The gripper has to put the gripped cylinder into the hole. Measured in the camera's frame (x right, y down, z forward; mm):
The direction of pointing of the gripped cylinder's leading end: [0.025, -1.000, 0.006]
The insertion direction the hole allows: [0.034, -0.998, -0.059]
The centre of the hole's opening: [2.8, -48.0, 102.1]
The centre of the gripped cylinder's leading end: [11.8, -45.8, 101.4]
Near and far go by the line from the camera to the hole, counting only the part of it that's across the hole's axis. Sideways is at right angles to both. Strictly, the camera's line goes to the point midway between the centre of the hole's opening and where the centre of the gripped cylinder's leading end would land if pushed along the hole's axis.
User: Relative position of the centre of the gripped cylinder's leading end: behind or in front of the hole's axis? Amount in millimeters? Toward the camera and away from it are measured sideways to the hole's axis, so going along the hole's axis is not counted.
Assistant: In front, 0.3 mm

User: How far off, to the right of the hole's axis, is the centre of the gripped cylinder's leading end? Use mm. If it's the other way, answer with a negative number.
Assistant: 9.1

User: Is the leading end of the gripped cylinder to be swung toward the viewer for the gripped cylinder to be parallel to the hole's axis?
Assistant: Yes

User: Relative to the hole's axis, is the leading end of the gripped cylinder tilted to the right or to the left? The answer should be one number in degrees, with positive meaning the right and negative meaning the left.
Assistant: -1
